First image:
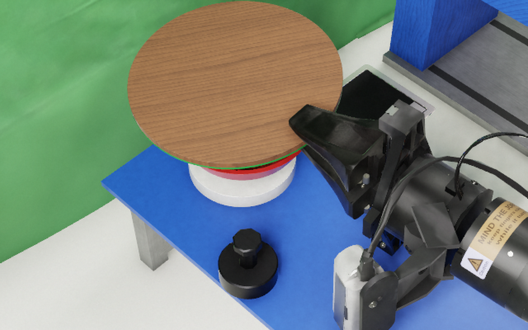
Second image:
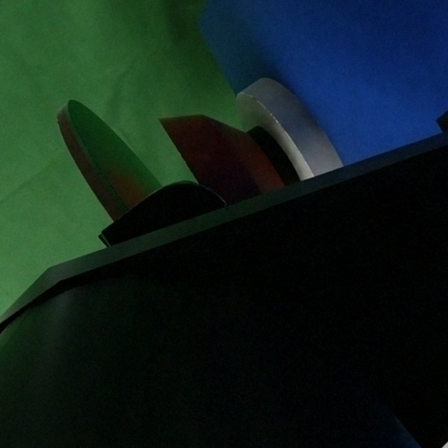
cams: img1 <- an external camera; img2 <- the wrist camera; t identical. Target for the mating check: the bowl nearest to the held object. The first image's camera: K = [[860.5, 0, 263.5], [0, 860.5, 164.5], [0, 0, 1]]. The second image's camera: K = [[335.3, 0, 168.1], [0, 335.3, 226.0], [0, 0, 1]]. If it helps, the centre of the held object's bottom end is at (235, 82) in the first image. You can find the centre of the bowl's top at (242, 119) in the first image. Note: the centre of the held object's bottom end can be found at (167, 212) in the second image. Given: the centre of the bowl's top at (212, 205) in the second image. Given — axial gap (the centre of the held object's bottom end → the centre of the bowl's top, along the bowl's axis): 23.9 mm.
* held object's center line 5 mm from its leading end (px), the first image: (234, 78)
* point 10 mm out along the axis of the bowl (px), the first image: (242, 109)
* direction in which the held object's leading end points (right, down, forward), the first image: [0.06, 0.59, 0.81]
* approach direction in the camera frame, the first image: [0.00, 0.65, 0.76]
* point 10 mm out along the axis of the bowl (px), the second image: (196, 215)
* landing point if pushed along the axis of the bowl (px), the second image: (203, 190)
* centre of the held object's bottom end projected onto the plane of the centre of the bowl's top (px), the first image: (236, 105)

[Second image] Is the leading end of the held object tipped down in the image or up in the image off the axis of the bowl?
up

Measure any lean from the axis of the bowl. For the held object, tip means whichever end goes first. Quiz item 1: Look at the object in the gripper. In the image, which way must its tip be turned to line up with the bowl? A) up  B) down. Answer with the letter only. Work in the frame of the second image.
B

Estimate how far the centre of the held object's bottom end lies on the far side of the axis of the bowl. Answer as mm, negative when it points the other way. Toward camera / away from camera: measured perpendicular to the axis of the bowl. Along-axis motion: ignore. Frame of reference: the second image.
11

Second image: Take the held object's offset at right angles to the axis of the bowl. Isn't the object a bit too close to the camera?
No

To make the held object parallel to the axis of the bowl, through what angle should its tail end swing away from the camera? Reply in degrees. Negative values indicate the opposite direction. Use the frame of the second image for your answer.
-1

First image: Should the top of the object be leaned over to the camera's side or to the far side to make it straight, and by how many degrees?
To the far side, 4 degrees.
